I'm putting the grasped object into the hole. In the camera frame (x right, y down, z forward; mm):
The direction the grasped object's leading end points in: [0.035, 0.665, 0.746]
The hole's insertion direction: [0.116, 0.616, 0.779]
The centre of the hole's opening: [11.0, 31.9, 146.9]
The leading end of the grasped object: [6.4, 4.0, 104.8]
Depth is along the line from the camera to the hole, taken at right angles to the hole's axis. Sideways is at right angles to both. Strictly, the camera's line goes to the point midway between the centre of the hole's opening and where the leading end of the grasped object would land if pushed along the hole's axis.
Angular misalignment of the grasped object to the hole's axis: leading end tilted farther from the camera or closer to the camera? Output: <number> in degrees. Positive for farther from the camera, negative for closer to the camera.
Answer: -3
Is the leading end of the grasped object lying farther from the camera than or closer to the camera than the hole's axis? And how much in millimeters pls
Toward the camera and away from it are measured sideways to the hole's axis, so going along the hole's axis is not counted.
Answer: 4.2 mm closer
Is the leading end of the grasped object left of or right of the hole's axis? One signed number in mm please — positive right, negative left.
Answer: 1.0
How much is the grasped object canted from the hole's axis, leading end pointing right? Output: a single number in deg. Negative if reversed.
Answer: -5
